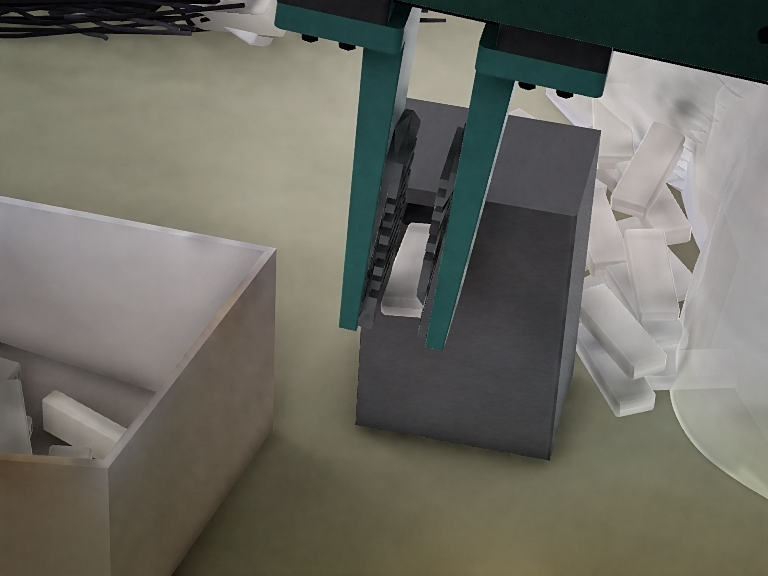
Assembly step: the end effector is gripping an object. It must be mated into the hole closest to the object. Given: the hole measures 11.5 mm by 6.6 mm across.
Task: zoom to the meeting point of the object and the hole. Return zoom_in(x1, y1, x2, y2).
zoom_in(360, 190, 530, 360)
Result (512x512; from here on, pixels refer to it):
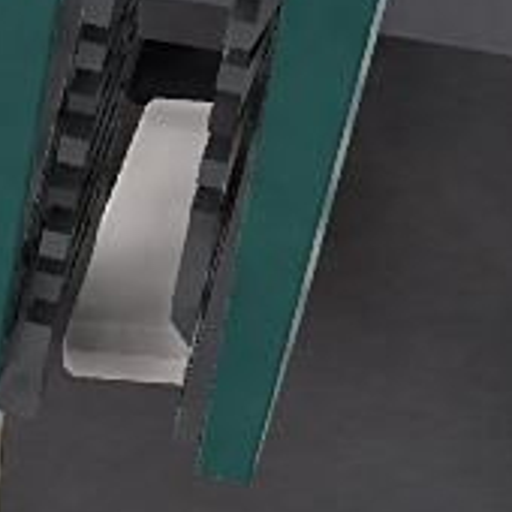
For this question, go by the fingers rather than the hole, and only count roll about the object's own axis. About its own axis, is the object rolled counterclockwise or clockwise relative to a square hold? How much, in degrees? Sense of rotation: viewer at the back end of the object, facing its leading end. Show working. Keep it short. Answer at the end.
Across its leading end, its midline runs from (149, 123) to (280, 132)
Square in the fingers, that would run from (149, 112) to (279, 143)
So it's rolled about 11° counterclockwise
Answer: 11 degrees counterclockwise
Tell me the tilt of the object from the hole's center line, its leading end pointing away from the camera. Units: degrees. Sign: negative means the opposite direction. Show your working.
Leading end at (214, 128)
30 mm back along its center line: (135, 338)
If it were straight, that would be at (134, 364)
The difference has a component of 24.0 px closer to the camera
At about 10.02 px/mm, that's 24.0 / 10.02 = 2.4 mm
Its back end leans asin(2.4 / 30) = 5° that way, so its leading end points farther from the camera
Answer: +5
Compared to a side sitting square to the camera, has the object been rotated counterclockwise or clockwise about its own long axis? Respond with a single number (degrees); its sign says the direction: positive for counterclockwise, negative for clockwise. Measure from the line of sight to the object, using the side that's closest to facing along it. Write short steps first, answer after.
Across its leading end, its midline runs from (149, 123) to (280, 132)
Square to the camera, that would run from (152, 104) to (277, 151)
So it's rolled about 20° counterclockwise
Answer: +20
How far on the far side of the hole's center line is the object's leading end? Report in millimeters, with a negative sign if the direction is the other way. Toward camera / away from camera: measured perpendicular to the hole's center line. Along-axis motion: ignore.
+2.8
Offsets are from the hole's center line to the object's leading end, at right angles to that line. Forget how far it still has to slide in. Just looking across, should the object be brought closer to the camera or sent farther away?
closer
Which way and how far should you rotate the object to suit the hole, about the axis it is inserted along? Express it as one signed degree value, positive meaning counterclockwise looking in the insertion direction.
-7°
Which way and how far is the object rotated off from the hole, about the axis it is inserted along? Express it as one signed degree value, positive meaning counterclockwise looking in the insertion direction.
+7°
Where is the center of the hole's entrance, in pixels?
(198, 81)
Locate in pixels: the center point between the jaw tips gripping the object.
(123, 350)
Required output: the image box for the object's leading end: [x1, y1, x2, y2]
[147, 92, 281, 163]
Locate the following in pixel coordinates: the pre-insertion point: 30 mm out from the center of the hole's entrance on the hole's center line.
(117, 316)
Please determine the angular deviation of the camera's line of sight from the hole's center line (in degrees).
39
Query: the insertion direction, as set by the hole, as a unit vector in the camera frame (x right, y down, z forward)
[0.22, -0.61, 0.76]
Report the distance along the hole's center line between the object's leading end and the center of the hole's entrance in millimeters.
1.3 mm
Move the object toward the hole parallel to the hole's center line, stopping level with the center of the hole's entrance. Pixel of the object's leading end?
(218, 117)
